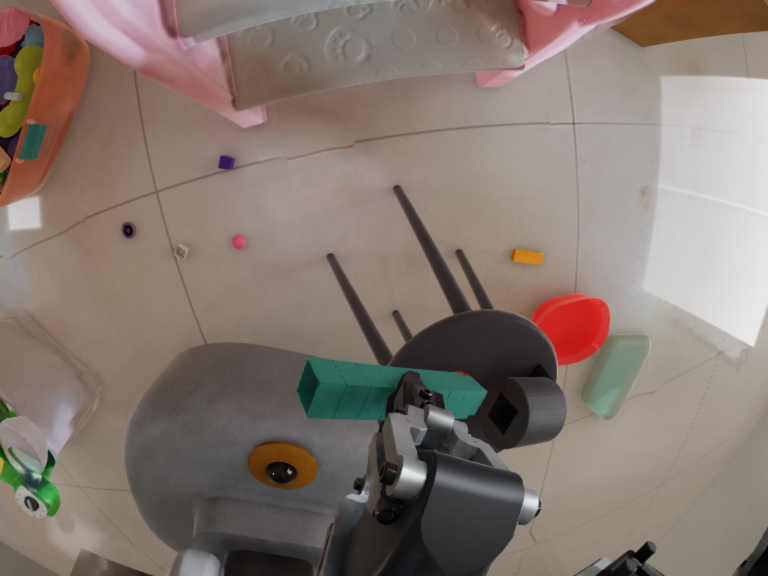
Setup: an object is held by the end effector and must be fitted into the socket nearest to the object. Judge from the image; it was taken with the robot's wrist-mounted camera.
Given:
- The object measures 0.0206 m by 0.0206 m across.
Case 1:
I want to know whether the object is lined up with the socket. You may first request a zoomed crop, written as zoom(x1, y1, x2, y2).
zoom(420, 320, 580, 480)
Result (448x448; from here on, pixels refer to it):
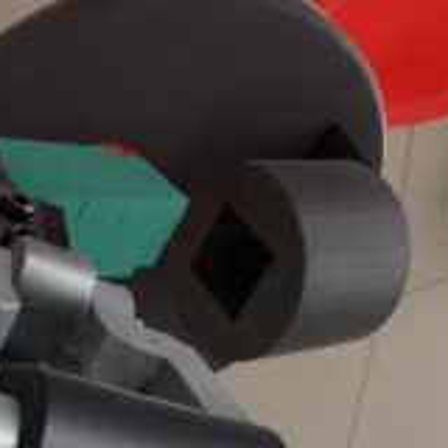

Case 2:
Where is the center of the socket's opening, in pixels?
(229, 262)

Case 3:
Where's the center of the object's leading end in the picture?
(147, 211)

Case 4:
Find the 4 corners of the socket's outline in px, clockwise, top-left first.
(225, 201), (274, 255), (233, 323), (189, 267)

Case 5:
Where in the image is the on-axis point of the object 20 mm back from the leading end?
(85, 210)

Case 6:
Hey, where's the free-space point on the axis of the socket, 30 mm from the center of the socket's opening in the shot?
(133, 268)

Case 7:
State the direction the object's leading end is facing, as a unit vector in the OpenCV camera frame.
[0.82, 0.21, 0.53]

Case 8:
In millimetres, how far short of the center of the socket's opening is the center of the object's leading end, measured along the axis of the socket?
26 mm

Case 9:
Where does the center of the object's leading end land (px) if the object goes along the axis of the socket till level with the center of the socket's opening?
(229, 209)

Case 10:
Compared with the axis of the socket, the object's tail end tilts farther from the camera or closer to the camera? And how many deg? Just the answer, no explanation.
closer, 9°

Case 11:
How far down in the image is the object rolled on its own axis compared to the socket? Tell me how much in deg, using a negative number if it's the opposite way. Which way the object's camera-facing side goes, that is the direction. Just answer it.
-3

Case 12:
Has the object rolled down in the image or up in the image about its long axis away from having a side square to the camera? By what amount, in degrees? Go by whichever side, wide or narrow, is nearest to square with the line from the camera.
down, 35°
